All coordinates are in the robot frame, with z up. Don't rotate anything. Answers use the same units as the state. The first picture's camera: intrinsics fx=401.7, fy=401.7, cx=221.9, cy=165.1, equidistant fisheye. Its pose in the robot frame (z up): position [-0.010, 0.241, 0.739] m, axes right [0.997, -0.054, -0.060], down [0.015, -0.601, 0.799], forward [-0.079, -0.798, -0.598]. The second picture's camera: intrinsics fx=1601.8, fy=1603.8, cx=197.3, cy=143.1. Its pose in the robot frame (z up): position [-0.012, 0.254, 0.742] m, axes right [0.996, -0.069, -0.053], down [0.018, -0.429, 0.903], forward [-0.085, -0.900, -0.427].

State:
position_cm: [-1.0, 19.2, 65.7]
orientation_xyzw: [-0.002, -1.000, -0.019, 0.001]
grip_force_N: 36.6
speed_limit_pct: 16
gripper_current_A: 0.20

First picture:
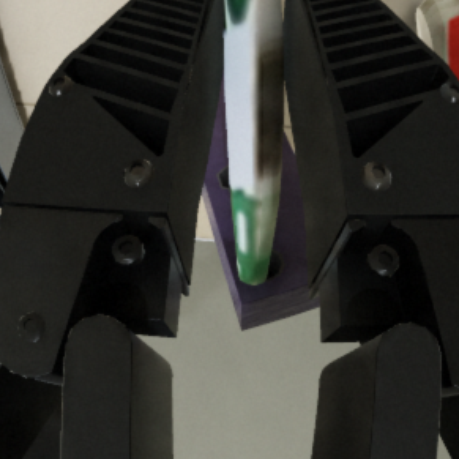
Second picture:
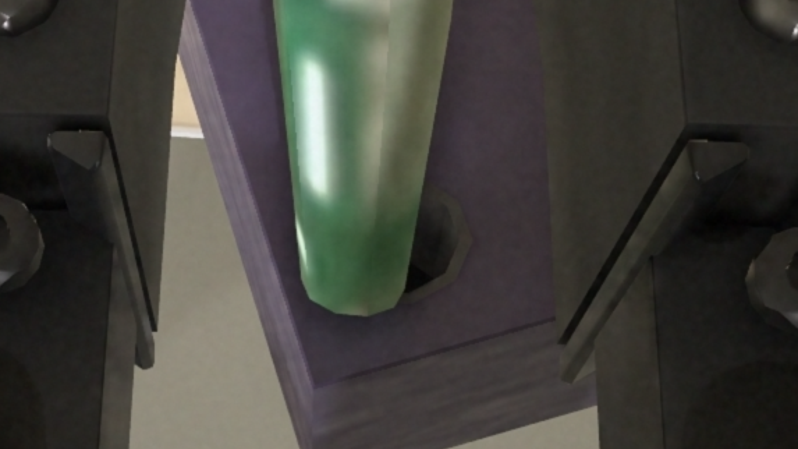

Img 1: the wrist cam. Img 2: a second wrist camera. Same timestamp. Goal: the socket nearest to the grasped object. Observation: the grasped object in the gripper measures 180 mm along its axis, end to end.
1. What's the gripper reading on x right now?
-1.0 cm
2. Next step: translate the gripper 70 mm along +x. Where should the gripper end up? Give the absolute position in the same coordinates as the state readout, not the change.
[6.0, 19.2, 65.7]
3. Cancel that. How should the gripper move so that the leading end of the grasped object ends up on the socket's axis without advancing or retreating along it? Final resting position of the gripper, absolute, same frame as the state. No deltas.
[-0.7, 19.2, 65.1]
